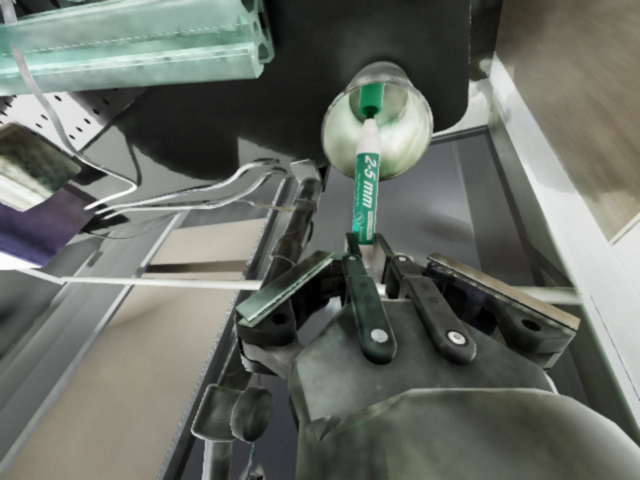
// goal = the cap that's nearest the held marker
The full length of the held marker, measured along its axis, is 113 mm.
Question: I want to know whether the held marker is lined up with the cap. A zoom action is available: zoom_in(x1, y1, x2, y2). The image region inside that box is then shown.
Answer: zoom_in(310, 60, 410, 160)
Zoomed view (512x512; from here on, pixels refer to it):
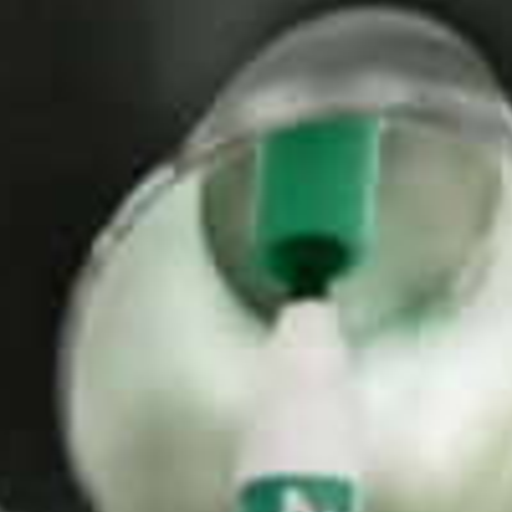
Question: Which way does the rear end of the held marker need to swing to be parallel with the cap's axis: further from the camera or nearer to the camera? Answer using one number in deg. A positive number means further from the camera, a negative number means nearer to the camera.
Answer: -7
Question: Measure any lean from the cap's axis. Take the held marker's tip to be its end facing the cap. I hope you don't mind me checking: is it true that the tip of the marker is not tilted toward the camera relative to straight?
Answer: No
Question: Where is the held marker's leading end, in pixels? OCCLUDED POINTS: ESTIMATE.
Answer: x=306, y=261
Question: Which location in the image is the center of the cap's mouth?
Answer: x=307, y=258
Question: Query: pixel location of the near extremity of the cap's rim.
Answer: x=309, y=232
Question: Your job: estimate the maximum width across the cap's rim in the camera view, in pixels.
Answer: 88 px
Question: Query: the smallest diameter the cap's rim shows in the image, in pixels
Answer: 50 px
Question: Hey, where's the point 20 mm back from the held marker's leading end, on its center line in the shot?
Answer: x=297, y=411
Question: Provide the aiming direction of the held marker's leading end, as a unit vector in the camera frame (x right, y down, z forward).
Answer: [0.04, -0.99, -0.12]
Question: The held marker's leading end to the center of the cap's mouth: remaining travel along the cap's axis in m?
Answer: 0.0027 m
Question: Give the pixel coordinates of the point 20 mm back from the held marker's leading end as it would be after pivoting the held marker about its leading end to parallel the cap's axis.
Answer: x=297, y=405
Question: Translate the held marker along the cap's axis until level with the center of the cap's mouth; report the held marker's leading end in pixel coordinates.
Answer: x=307, y=242
